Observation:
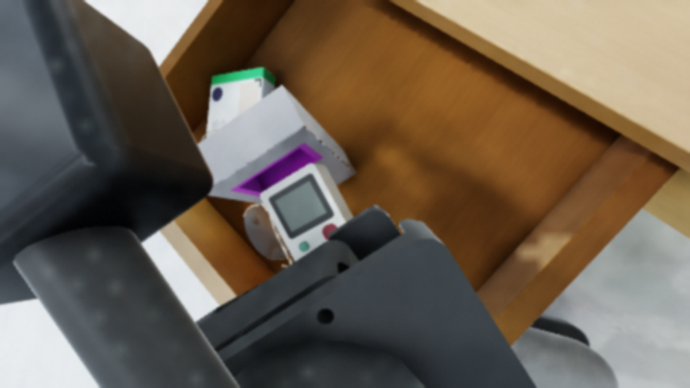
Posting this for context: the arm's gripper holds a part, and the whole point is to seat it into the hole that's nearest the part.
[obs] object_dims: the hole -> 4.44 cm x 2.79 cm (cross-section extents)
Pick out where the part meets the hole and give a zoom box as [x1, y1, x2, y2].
[180, 100, 370, 290]
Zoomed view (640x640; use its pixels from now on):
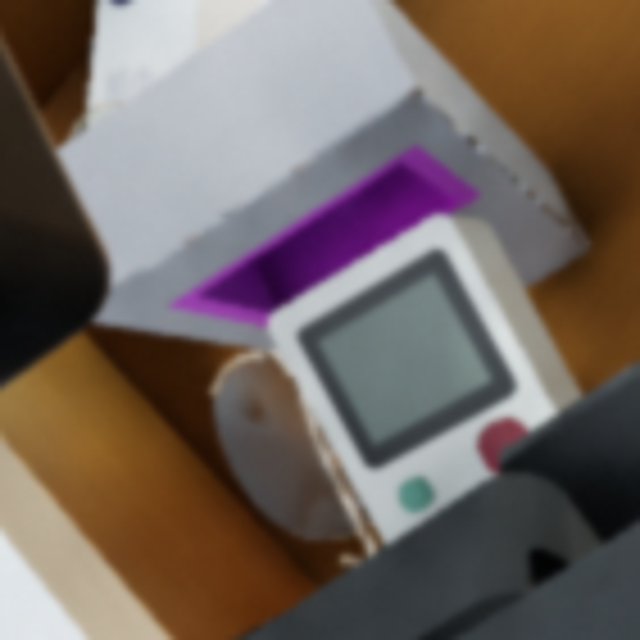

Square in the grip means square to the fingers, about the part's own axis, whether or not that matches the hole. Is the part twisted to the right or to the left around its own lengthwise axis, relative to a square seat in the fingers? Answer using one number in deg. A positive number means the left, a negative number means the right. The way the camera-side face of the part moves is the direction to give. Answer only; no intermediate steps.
6

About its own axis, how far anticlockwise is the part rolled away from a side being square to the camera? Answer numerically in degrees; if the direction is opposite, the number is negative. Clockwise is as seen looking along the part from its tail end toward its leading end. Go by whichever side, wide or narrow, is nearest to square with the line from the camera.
20

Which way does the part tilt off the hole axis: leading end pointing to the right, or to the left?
Left

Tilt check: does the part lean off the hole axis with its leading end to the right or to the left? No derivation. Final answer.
Left

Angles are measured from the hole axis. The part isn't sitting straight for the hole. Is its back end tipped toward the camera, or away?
Away

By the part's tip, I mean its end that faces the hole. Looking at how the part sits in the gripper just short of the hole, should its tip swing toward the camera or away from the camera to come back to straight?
Its tip should swing 11° away from the camera.
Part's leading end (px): (377, 263)
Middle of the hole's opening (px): (334, 246)
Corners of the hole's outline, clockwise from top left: (194, 296), (401, 162), (459, 202), (279, 315)
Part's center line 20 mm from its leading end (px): (427, 356)
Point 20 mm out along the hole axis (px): (379, 338)
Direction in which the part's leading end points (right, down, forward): [-0.48, -0.88, 0.03]
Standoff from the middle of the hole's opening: 5.9 mm
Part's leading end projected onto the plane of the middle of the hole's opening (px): (364, 238)
